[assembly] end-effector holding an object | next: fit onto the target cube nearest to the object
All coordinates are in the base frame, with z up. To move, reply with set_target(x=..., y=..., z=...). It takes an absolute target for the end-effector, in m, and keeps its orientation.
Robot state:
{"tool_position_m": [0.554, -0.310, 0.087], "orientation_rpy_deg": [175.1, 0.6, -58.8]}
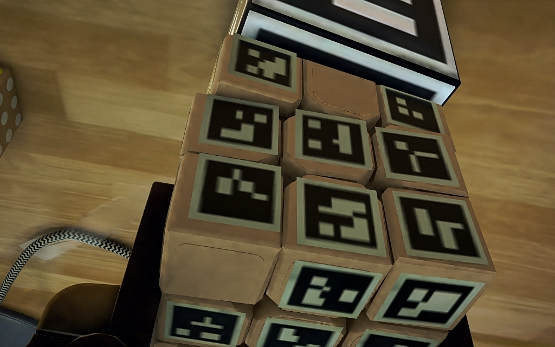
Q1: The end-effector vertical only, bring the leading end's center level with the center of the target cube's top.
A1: set_target(x=0.554, y=-0.310, z=0.081)
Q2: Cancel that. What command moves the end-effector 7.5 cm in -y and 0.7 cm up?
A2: set_target(x=0.554, y=-0.385, z=0.094)
